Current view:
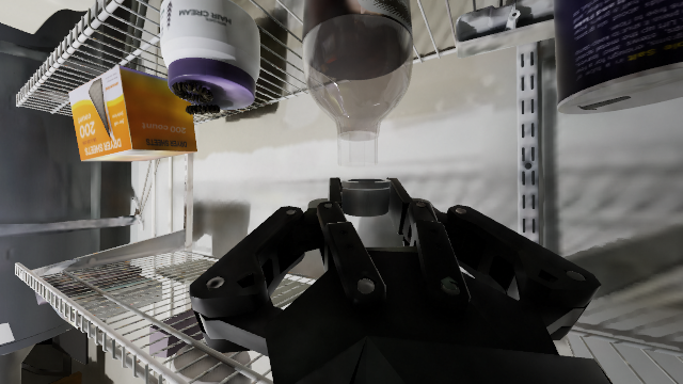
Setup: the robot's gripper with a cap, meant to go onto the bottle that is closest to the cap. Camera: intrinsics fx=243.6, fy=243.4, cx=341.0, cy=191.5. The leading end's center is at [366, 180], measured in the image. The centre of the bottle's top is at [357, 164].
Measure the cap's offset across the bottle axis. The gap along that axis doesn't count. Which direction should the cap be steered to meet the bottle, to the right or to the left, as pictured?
It should be steered to the left.
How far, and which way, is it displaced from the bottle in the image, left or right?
5.2 mm right
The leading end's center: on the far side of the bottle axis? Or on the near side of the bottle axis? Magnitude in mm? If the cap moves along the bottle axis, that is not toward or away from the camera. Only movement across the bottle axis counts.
Can't tell exactly from this view: probably between 9.0 mm to the near side and 13.0 mm to the far side. I'd look again from closer, or from another side.
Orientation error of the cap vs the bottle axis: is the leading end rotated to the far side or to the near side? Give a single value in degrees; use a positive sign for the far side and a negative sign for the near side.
-8
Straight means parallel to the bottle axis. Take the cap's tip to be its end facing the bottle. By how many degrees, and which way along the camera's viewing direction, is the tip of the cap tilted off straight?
8° toward the camera
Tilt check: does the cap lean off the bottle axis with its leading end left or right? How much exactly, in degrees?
0°
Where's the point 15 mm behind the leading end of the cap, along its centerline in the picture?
[365, 203]
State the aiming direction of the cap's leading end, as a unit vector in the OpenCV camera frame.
[-0.01, -0.99, -0.12]
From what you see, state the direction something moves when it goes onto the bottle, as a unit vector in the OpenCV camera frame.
[0.00, -1.00, 0.02]
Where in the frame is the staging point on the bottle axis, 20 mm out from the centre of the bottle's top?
[357, 196]
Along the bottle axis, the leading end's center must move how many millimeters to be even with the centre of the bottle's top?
9.9 mm
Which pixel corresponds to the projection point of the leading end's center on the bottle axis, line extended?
[357, 180]
